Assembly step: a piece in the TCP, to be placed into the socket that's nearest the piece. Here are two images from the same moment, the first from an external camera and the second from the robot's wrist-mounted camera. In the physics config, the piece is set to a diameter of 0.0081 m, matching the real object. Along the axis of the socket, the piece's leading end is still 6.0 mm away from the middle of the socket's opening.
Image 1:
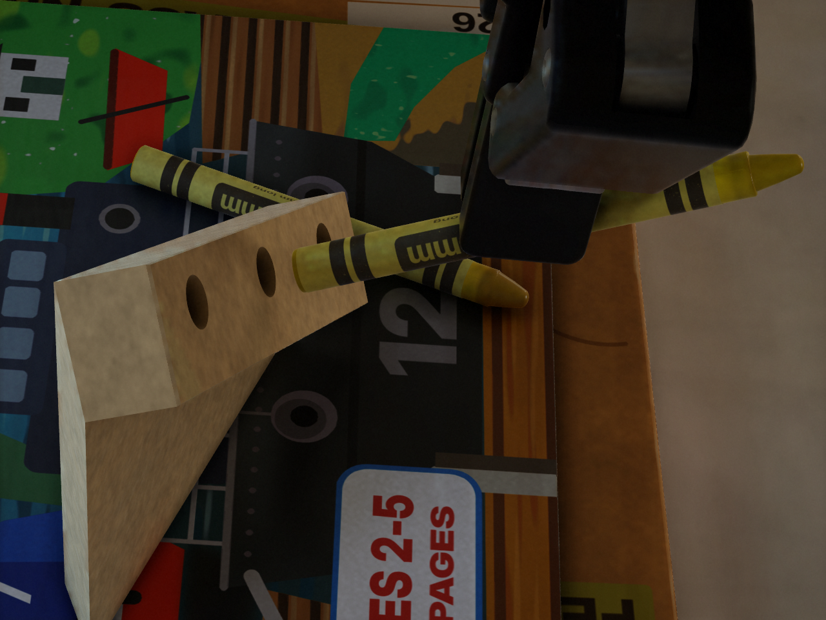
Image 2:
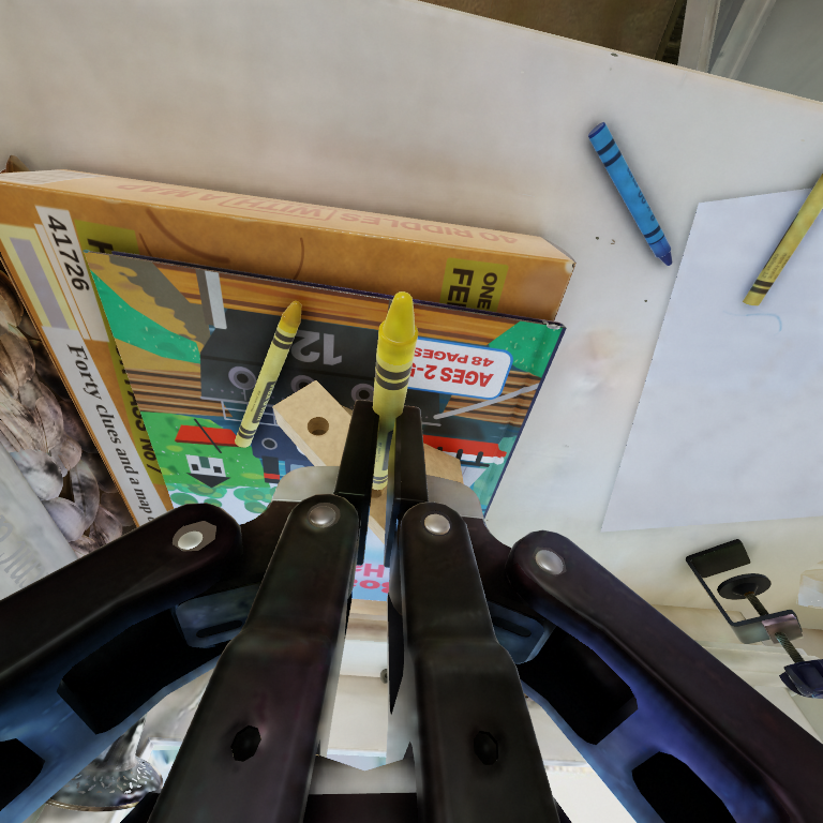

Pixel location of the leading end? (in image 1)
(298, 271)

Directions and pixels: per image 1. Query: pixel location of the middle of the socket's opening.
(266, 272)

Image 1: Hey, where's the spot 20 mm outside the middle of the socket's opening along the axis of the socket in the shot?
(371, 252)

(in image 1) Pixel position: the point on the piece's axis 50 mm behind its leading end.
(569, 212)

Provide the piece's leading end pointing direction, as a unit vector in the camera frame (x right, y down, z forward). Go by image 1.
[-0.95, 0.20, 0.22]

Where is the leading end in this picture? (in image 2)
(377, 480)

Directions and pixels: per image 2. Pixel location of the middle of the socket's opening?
(374, 486)

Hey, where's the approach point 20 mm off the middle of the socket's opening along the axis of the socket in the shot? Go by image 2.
(379, 469)

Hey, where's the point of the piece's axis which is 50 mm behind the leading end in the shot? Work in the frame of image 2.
(387, 414)

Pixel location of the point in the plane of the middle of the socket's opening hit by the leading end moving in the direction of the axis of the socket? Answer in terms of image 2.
(376, 485)

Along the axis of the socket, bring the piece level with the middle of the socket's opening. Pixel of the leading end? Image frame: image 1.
(267, 277)

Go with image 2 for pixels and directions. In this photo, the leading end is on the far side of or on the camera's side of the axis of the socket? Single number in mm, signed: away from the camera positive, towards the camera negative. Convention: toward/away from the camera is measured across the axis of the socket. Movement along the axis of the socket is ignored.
1

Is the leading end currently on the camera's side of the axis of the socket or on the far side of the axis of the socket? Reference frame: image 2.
far side

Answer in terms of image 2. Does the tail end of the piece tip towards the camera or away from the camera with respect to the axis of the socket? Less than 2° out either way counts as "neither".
neither

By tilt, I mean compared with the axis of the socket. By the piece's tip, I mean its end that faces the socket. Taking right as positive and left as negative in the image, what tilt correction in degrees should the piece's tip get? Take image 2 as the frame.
-3.7°

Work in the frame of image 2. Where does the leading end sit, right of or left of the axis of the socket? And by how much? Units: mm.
0 mm
